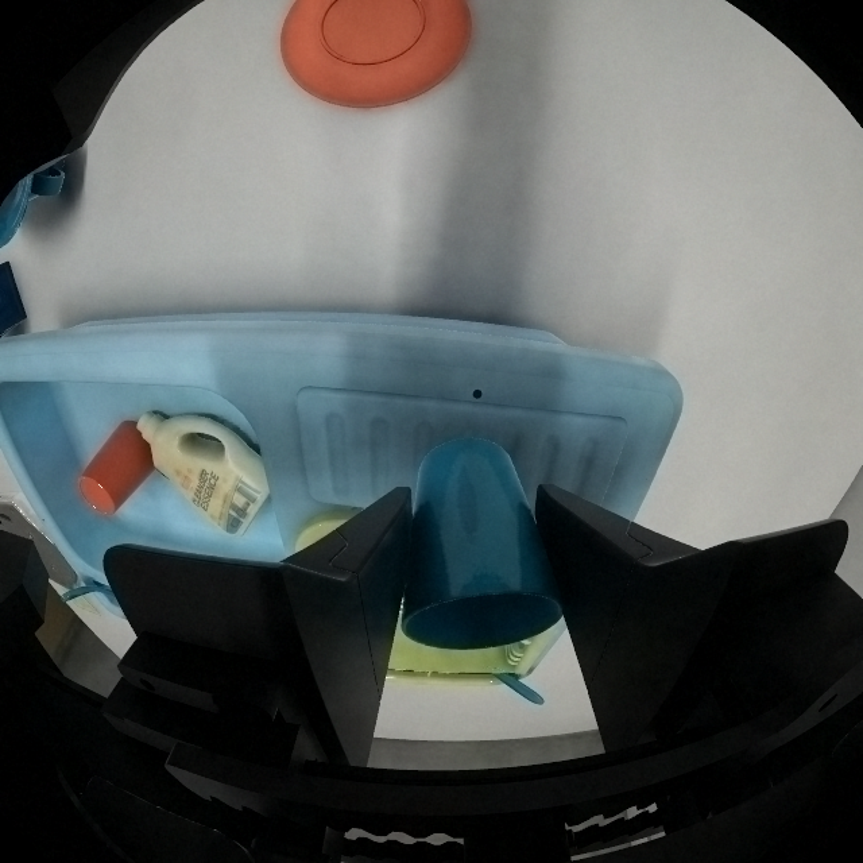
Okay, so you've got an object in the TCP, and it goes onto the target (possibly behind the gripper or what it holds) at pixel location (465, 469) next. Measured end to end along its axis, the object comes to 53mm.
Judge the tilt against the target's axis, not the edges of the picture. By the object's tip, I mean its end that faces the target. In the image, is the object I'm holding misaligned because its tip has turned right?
No
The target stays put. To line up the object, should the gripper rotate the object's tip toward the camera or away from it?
Rotate the tip 8° away from the camera.
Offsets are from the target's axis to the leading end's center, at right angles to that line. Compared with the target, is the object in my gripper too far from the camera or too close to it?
It's too close to the camera.
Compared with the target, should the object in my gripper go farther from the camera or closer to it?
It should go farther from the camera.
